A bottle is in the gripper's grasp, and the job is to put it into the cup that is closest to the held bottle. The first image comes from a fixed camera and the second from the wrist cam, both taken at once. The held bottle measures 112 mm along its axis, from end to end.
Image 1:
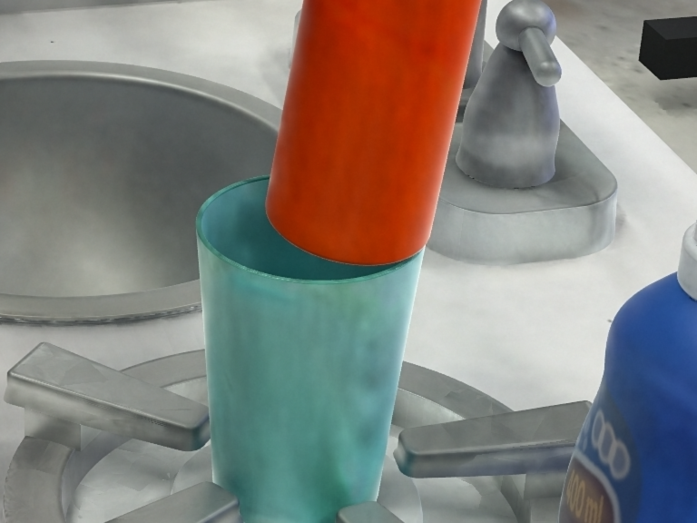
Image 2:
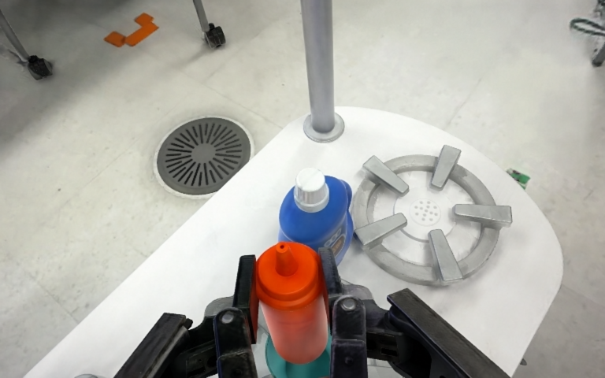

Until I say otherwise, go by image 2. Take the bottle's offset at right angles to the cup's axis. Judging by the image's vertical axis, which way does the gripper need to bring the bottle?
Down
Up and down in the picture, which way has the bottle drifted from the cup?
Up
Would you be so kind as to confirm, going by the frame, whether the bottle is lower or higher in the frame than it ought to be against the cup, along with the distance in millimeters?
Higher, 7.5 mm
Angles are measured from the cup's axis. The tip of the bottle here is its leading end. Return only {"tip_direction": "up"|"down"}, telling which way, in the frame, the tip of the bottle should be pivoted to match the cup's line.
{"tip_direction": "up"}
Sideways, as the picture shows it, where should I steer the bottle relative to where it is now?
Further right
